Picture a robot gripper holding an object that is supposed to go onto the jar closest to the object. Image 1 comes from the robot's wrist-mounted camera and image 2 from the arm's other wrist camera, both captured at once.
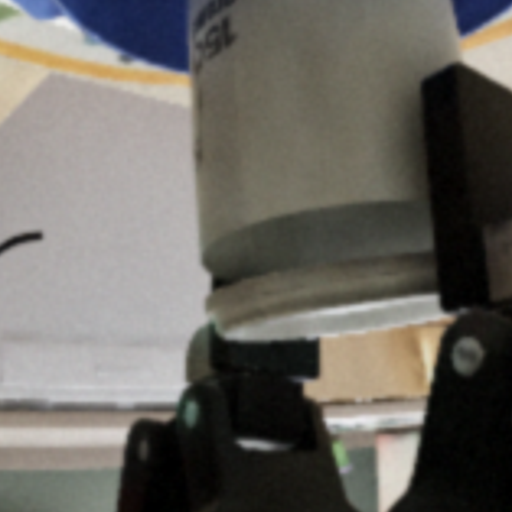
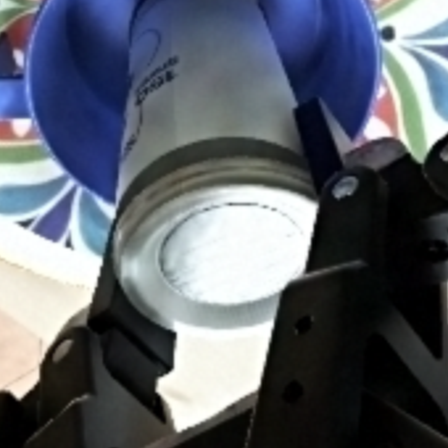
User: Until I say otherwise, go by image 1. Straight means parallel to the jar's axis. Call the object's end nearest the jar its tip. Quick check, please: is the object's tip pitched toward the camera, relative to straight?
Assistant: Yes
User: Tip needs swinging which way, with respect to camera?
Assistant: Away from the camera.
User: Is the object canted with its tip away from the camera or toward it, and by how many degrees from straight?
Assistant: Tip toward the camera, 5°
